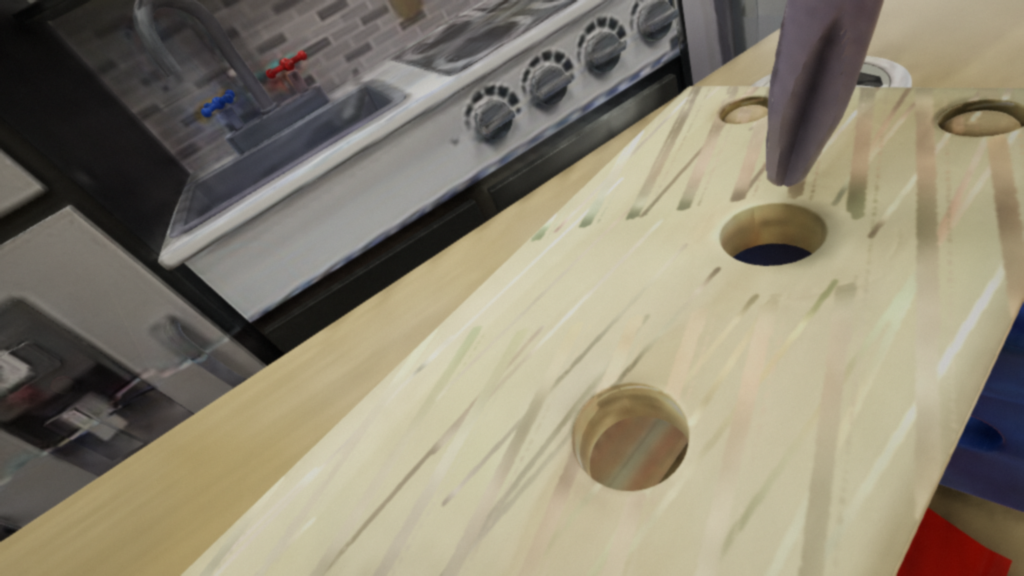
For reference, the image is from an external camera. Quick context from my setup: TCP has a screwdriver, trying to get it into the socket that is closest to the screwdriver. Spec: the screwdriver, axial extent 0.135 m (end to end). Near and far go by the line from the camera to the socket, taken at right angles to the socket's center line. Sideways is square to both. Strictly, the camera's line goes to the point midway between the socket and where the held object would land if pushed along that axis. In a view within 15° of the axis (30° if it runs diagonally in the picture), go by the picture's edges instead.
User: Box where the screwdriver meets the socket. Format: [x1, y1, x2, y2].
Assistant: [490, 0, 920, 430]
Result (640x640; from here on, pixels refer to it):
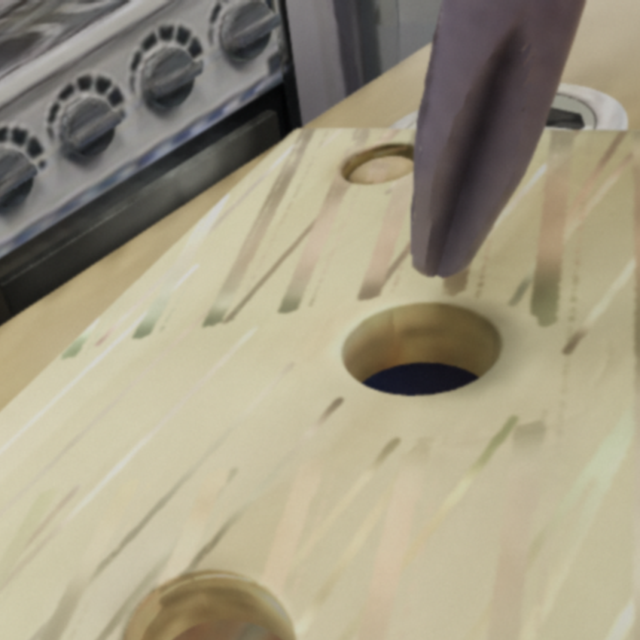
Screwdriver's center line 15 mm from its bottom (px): (480, 111)
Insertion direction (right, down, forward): [0.37, 0.68, 0.64]

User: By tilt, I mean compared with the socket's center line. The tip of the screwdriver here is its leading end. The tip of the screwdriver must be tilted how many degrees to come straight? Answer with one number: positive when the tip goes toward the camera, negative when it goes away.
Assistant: -5.2°

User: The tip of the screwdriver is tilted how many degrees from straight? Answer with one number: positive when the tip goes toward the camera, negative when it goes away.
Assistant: +5.2°
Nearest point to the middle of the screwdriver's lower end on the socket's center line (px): (416, 279)
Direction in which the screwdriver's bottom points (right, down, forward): [0.14, 0.73, 0.67]

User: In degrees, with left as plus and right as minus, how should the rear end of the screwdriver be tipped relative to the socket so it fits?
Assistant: +12.4°
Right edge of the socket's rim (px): (500, 341)
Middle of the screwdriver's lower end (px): (436, 268)
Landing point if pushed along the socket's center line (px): (435, 335)
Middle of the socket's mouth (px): (417, 346)

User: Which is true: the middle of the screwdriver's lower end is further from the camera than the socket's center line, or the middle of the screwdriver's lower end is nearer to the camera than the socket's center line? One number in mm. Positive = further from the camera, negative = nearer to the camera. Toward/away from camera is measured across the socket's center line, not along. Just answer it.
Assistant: +1.5

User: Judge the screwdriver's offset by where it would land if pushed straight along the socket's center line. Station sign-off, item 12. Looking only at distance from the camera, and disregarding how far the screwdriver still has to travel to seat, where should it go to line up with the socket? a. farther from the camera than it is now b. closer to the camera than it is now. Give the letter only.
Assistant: b
